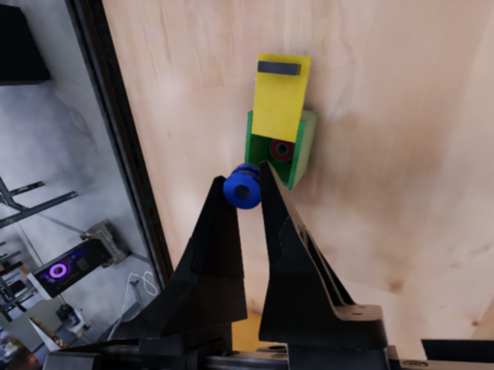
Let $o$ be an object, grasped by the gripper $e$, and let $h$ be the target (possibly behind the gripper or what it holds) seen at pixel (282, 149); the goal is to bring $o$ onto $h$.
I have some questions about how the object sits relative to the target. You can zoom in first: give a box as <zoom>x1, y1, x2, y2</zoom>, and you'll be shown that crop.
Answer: <zoom>220, 120, 320, 220</zoom>
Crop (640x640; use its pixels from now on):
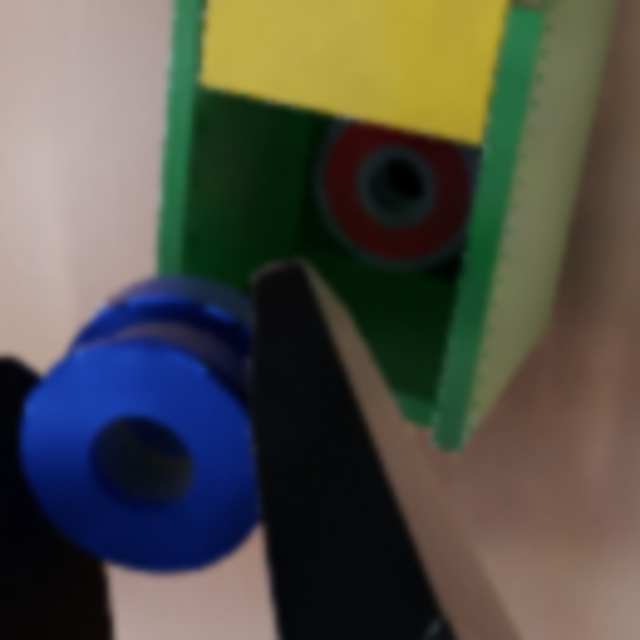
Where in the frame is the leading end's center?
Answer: (189, 385)
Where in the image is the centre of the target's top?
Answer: (395, 186)
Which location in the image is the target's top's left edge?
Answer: (311, 174)
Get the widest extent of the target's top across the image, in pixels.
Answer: 181 px
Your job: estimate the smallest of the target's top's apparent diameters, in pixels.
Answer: 167 px
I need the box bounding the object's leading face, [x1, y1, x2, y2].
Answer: [77, 274, 305, 488]
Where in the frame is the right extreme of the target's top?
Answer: (484, 200)
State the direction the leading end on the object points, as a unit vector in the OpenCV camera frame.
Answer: [0.27, -0.45, 0.85]
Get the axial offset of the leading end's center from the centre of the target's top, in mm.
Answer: 42.9 mm
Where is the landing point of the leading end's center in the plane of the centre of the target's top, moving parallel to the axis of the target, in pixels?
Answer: (364, 231)
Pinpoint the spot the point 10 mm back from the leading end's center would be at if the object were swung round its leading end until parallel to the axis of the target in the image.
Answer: (133, 434)
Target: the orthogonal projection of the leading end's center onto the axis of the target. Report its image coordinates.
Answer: (223, 332)
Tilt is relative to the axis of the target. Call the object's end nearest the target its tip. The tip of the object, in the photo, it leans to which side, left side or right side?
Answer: left
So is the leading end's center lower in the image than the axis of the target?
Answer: Yes
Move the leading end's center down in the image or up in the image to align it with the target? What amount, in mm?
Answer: Up, 5.4 mm
